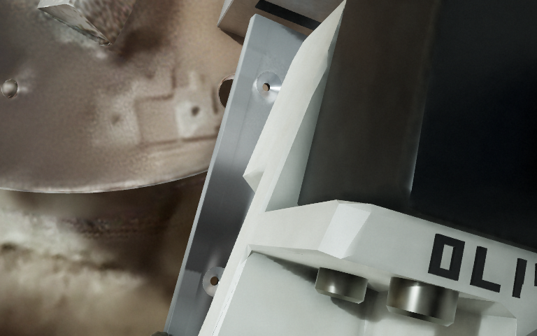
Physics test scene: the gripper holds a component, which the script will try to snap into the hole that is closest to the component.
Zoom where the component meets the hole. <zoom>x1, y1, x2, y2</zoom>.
<zoom>150, 0, 450, 300</zoom>
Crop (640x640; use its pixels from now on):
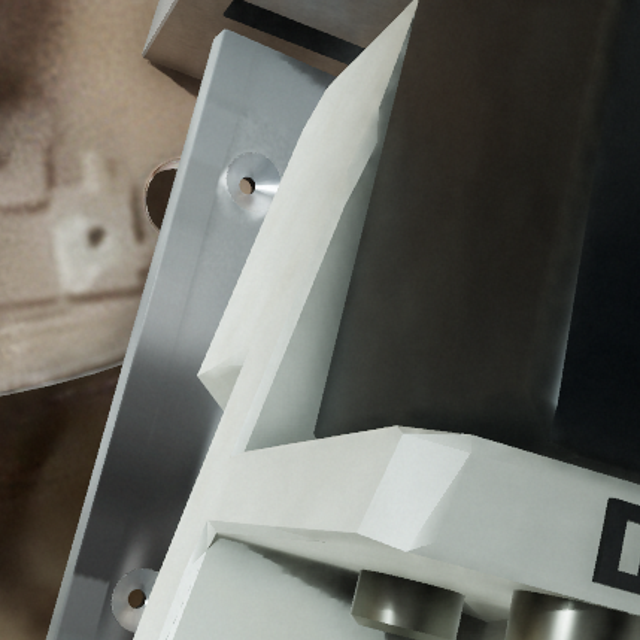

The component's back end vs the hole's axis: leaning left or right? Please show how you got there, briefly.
Leading end at (282, 58)
50 mm back along its center line: (199, 367)
If it were straight, that would be at (186, 368)
The difference has a component of 12.6 px right
At about 6.71 px/mm, that's 12.6 / 6.71 = 1.9 mm
Its back end leans asin(1.9 / 50) = 2° that way, so its leading end points left
Answer: Right

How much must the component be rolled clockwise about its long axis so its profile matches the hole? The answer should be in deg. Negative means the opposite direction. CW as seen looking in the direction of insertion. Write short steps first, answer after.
Across its leading end, its midline runs from (219, 31) to (342, 85)
Matched to the hole, that would run from (216, 34) to (345, 82)
So it's rolled about 7° clockwise
Answer: -7

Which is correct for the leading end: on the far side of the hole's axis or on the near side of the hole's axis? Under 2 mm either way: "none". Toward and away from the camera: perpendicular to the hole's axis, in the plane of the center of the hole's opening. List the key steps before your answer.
Leading end at (282, 58), hole at (309, 38)
Gap along the axis ≈ 4.5 mm
Pushed straight in, it lands at (290, 31)
Its miss has a component of 0.4 px to the near side
Scale that way ≈ 2.16 px/mm
Offset = 0.4 / 2.16 = 0.2 mm
Answer: none

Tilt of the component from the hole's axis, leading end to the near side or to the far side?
Far side

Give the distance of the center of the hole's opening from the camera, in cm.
19.1 cm

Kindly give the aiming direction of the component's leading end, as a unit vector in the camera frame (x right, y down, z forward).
[0.25, -0.95, 0.18]
